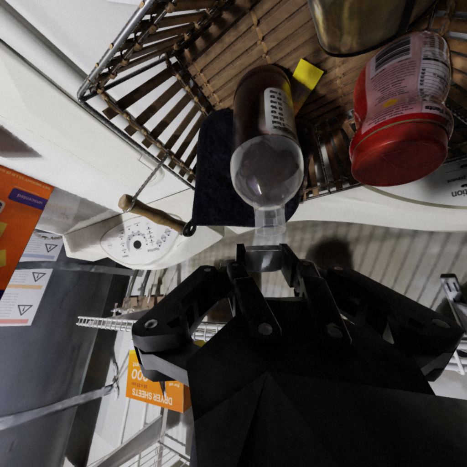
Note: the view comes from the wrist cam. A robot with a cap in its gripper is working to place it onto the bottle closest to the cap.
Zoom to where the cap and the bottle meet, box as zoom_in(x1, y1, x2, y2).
zoom_in(200, 190, 300, 290)
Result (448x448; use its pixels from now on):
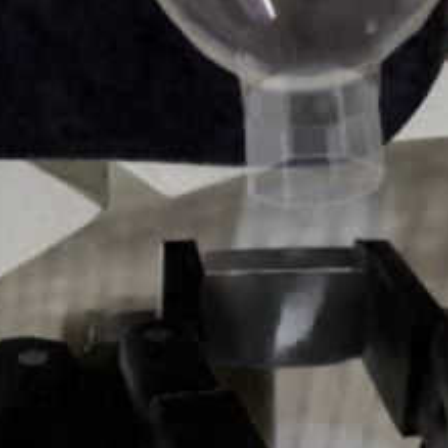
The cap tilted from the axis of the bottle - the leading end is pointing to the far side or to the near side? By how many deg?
18 deg to the near side
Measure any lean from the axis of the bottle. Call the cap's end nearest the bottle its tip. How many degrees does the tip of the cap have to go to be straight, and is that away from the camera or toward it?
18°, away from the camera
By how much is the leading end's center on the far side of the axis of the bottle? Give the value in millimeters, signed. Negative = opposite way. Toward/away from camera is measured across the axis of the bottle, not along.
6
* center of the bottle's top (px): [314, 183]
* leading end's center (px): [282, 249]
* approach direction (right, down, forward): [0.02, -0.92, 0.39]
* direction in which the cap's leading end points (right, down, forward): [-0.02, -1.00, 0.09]
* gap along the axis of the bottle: 11 mm
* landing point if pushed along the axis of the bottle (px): [279, 197]
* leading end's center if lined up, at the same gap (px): [317, 236]
